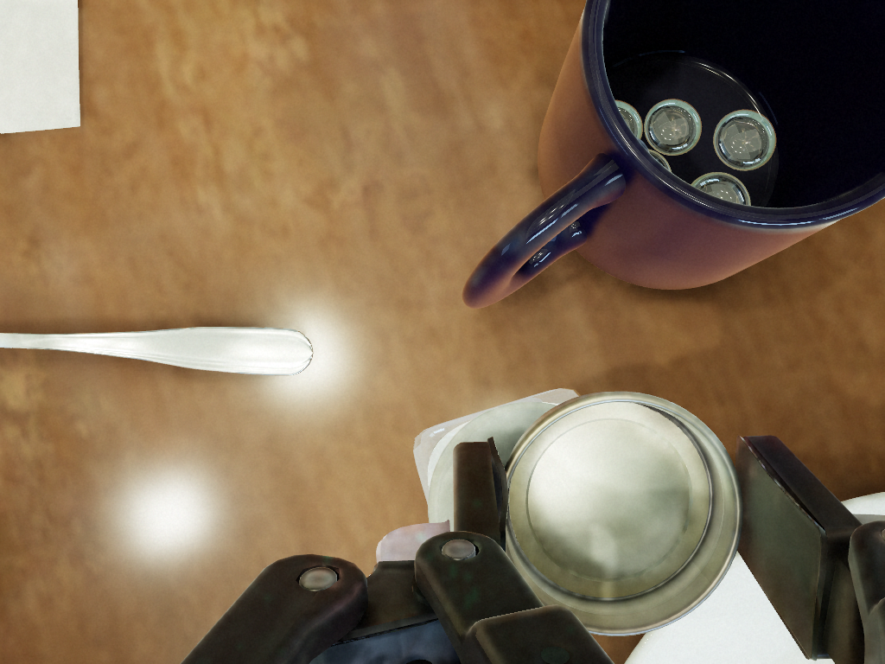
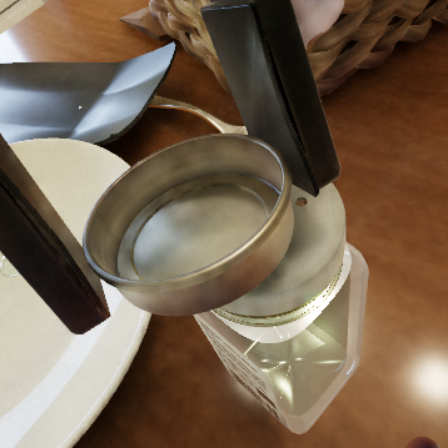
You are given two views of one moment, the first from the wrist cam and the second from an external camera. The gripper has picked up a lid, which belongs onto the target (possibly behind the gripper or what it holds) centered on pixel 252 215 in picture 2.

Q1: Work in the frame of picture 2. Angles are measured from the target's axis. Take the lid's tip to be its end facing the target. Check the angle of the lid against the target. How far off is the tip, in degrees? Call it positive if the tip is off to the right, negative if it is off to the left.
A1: +3°
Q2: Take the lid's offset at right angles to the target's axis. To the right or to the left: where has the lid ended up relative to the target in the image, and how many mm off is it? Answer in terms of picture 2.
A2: To the left, 12.6 mm
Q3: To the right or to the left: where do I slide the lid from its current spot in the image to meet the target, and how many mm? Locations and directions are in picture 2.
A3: To the right, 12.6 mm
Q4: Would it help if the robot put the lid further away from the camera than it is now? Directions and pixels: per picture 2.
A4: Yes
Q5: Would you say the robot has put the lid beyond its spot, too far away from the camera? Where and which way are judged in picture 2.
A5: No
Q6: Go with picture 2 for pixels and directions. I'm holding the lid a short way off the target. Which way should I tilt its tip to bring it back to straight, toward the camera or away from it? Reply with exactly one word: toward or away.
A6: away
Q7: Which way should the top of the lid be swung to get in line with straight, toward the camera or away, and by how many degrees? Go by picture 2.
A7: Toward the camera, 11°
